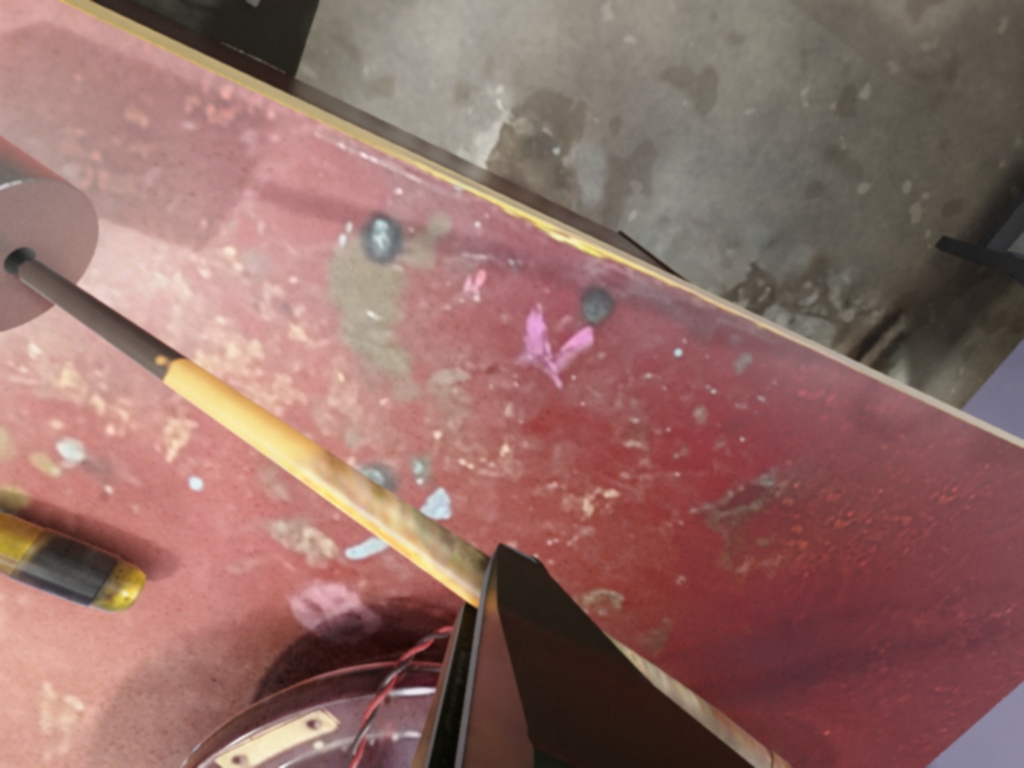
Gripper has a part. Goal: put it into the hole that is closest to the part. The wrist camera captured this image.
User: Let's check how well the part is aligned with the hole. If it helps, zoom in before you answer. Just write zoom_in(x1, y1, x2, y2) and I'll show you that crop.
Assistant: zoom_in(0, 180, 160, 340)
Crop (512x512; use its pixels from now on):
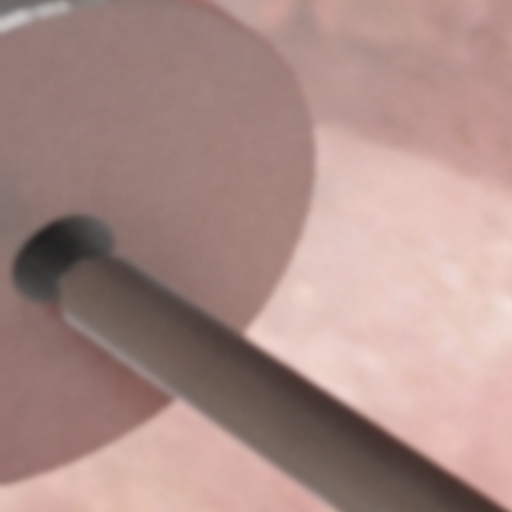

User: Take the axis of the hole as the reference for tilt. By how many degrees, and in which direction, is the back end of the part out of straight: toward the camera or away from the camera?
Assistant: 7°, toward the camera

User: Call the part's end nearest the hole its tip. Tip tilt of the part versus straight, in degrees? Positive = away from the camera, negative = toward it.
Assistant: +7°

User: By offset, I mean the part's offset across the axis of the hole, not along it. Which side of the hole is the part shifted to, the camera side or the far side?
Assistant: The camera side, 1.7 mm.

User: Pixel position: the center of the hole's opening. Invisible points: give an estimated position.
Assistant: (63,258)

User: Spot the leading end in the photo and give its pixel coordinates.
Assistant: (84,279)

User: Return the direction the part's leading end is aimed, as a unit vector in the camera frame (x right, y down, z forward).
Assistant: [-0.83, -0.54, 0.10]

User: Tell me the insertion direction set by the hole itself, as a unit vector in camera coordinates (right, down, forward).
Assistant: [-0.82, -0.57, -0.01]

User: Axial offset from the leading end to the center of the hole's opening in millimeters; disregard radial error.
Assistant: 3.8 mm

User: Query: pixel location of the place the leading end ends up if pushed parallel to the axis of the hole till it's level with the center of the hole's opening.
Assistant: (47,254)
